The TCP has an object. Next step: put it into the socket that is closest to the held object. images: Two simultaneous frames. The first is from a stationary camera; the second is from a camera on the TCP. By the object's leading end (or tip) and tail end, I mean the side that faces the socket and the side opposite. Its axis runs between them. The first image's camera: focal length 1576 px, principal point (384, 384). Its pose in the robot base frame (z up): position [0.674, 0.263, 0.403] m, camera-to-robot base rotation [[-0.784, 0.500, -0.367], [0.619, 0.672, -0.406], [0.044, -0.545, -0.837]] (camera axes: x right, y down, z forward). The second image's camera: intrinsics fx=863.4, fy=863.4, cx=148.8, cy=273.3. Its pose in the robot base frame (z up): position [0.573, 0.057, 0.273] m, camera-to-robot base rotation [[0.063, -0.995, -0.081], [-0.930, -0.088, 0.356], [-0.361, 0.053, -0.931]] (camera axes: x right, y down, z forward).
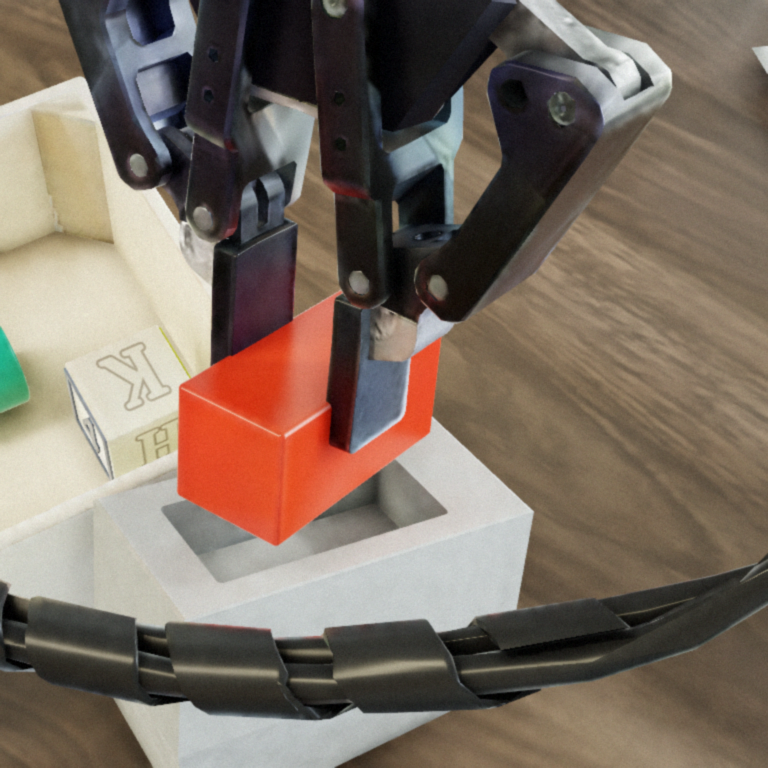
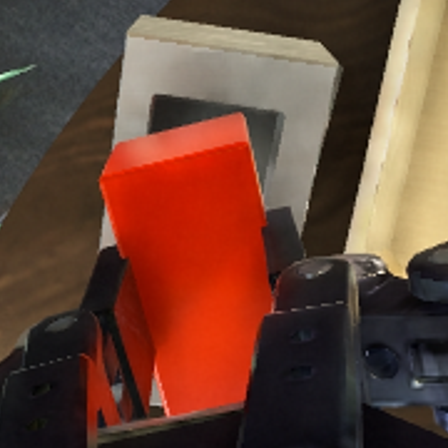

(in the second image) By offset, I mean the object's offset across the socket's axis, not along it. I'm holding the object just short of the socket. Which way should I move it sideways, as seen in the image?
Left.
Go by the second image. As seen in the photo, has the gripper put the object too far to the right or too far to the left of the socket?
It has put it too far to the right.
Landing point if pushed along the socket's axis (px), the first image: (305, 501)
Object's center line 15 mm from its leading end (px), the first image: (312, 411)
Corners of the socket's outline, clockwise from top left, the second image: (152, 92), (286, 112), (238, 351), (118, 332)
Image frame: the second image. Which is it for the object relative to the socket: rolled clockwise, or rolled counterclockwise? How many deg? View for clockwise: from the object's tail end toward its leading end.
22.6 degrees counterclockwise
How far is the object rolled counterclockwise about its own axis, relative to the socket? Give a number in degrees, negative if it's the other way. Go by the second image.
22.6
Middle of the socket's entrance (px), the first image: (305, 510)
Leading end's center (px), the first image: (308, 464)
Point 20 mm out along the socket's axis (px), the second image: (195, 258)
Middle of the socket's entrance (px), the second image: (197, 229)
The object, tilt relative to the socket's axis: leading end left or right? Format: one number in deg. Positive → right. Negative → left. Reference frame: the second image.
0.4
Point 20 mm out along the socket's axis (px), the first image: (311, 440)
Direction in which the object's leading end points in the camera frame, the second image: [0.08, -0.36, 0.93]
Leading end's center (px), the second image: (209, 252)
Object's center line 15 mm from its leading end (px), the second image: (207, 276)
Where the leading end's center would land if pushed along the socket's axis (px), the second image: (209, 237)
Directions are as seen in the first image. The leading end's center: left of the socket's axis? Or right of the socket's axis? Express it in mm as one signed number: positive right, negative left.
0
